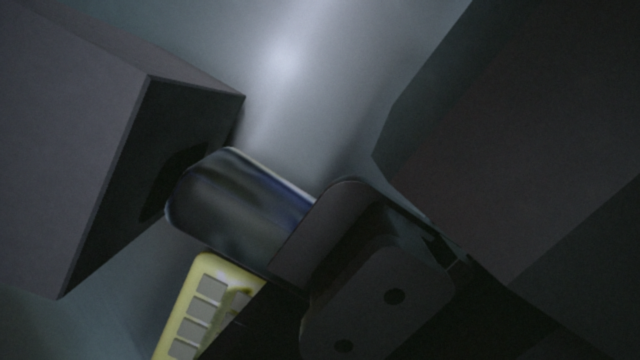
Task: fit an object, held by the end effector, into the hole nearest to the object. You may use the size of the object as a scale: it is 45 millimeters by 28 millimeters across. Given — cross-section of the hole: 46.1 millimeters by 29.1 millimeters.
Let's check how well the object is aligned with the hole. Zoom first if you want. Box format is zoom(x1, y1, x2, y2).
zoom(10, 0, 290, 280)
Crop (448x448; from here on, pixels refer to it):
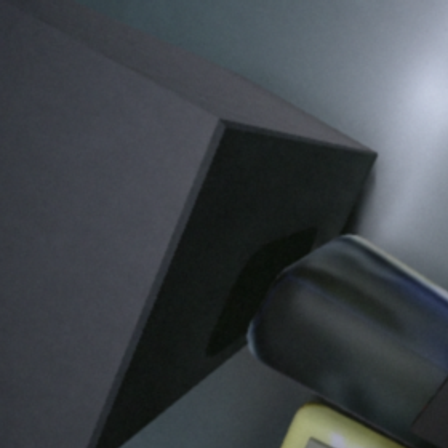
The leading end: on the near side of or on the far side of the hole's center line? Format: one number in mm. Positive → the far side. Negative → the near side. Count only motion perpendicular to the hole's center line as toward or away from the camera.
2.8
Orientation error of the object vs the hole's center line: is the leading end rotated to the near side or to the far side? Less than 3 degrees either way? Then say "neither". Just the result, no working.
neither
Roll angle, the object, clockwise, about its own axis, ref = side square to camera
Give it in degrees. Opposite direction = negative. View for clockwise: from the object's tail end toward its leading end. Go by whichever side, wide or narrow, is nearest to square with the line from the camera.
-30
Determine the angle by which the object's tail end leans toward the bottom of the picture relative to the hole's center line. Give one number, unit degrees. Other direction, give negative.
5
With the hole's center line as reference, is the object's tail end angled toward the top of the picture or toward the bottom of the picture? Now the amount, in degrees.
5 degrees down
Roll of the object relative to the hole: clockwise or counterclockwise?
counterclockwise
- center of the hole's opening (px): x=270, y=283
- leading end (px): x=294, y=278
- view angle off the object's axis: 78 degrees
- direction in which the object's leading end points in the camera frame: [-0.82, -0.54, -0.18]
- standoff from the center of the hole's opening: 3.7 mm
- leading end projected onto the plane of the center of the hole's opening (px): x=280, y=271
